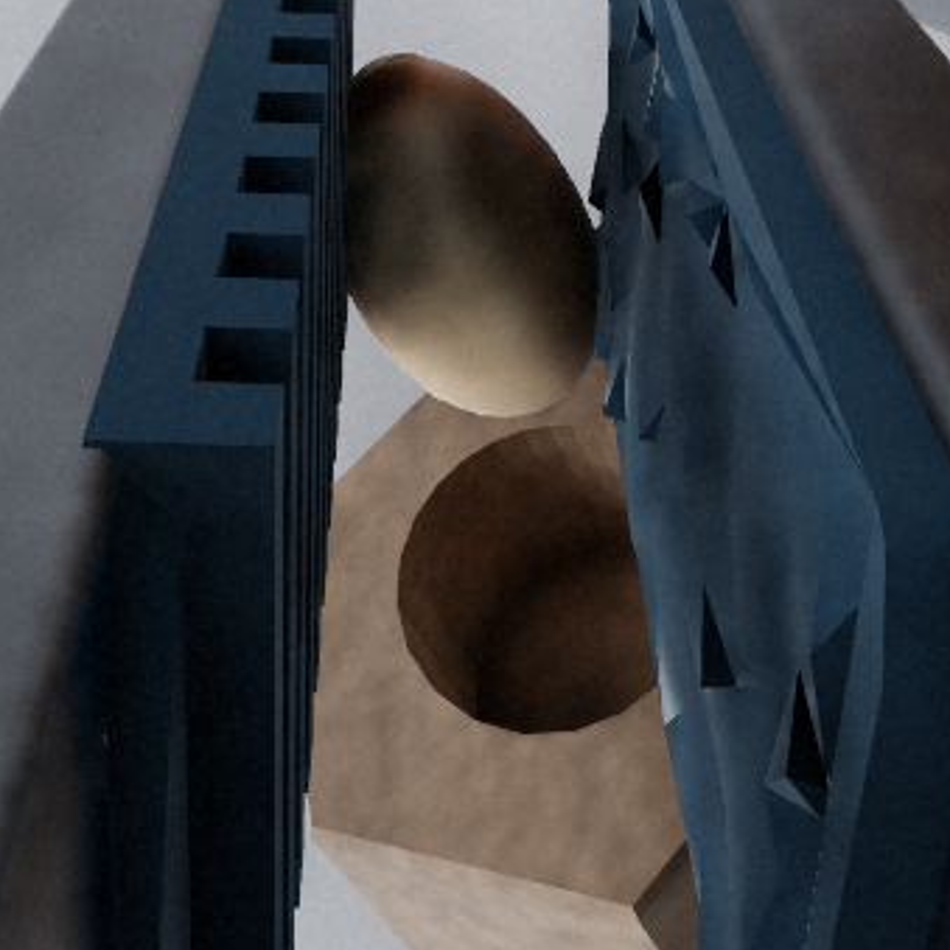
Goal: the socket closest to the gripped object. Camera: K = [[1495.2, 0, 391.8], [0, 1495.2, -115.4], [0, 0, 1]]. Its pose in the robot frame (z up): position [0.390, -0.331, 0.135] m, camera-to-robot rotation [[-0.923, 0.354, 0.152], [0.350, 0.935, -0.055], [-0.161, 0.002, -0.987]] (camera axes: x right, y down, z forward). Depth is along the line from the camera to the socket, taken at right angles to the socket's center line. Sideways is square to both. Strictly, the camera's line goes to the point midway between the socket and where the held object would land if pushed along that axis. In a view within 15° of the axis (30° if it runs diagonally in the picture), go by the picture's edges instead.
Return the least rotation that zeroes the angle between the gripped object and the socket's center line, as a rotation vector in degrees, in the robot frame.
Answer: [-8, 1, 1]

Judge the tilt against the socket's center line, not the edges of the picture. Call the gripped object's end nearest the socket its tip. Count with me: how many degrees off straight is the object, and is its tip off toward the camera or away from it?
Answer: 7 degrees, toward the camera.

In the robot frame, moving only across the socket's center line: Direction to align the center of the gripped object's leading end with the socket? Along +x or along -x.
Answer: +x

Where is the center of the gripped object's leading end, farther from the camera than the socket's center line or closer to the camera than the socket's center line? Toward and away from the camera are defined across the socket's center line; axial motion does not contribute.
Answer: farther

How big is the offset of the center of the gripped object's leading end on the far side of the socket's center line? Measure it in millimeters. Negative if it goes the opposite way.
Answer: 1.9

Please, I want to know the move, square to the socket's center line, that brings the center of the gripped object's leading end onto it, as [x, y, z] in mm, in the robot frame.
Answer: [3.2, 1.7, 2.5]
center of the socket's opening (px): (544, 568)
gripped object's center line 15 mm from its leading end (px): (424, 157)
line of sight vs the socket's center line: 36°
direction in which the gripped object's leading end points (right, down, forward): [0.37, 0.85, 0.37]
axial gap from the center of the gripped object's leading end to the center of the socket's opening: 10.3 mm
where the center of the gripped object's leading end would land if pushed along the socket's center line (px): (592, 501)
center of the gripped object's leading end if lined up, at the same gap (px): (476, 454)
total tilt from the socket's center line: 8°
